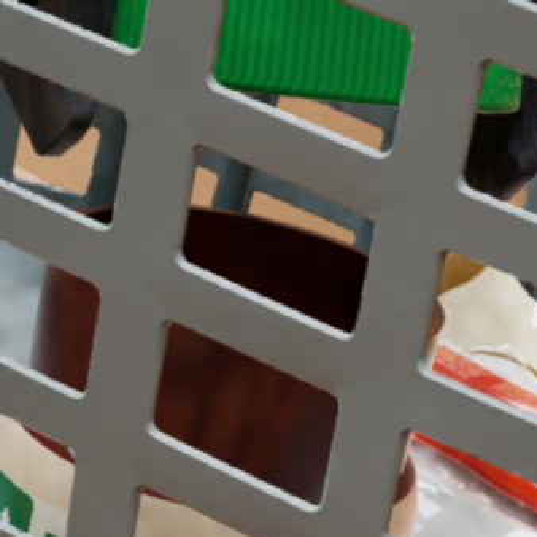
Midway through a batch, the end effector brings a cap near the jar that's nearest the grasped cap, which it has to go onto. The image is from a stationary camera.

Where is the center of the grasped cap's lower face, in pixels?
(284, 85)

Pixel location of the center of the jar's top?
(250, 272)

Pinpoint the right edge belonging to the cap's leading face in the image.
(518, 111)

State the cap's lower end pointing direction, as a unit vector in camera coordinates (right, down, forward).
[-0.11, 0.99, 0.13]

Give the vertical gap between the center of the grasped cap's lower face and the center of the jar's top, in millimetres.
27.4 mm

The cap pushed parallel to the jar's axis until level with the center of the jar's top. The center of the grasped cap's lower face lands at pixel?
(245, 261)

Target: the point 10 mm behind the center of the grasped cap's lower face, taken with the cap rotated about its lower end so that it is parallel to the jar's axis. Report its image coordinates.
(299, 19)

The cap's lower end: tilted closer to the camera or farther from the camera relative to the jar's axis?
Closer

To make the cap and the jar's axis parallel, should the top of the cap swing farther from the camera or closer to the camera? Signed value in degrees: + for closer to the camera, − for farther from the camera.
13

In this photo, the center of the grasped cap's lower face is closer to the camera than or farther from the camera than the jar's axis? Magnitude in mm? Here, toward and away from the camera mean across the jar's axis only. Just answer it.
Farther, 4.0 mm

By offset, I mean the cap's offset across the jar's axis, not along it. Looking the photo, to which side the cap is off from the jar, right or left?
Left

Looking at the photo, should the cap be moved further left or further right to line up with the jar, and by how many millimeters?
Further right, 1.1 mm
